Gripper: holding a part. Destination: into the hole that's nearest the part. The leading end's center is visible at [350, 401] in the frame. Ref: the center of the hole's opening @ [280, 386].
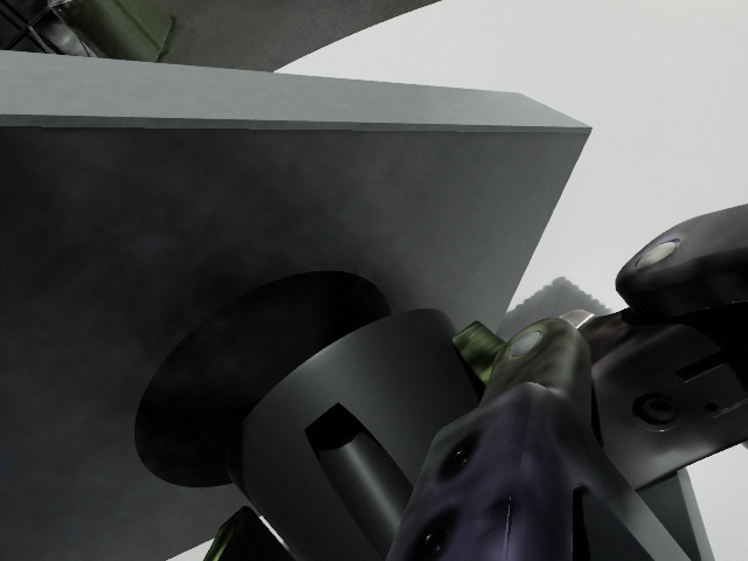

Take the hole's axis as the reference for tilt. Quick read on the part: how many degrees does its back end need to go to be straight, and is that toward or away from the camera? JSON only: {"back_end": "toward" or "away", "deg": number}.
{"back_end": "toward", "deg": 9}

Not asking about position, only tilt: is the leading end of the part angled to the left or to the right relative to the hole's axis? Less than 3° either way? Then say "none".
Right

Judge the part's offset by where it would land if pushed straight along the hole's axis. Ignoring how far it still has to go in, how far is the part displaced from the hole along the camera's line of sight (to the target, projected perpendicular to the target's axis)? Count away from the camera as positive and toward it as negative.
+8.8 mm

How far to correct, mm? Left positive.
10.8 mm

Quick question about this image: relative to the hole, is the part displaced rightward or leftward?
It's displaced rightward.
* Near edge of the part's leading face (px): [318, 351]
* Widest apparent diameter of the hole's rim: 293 px
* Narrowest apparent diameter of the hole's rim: 165 px
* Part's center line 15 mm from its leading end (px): [385, 454]
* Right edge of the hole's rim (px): [389, 304]
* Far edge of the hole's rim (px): [323, 437]
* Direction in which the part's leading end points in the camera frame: [-0.55, -0.68, 0.49]
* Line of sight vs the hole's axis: 55°
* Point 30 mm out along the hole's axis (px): [351, 489]
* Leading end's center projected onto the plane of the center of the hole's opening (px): [329, 375]
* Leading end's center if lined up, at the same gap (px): [300, 416]
